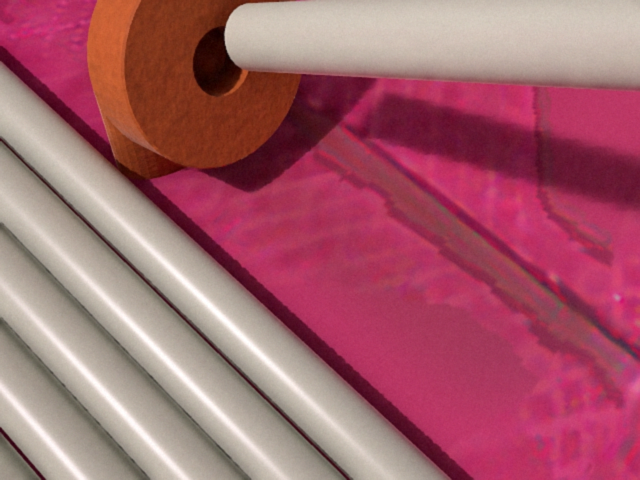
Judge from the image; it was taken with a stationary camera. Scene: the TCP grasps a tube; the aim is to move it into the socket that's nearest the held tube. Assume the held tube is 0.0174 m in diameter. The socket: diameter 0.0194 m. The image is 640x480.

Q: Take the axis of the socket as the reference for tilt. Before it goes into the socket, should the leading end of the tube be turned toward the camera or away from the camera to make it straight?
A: toward
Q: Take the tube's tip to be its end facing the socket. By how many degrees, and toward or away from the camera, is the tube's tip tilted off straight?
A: 2 degrees, away from the camera.
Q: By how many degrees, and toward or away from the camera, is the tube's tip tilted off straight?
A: 2 degrees, away from the camera.
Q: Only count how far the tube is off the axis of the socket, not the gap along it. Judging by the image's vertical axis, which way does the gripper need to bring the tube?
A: Down
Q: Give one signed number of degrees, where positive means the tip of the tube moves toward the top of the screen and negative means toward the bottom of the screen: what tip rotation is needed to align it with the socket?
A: 9
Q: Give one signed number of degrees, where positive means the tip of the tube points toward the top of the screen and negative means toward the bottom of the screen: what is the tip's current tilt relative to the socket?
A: -9
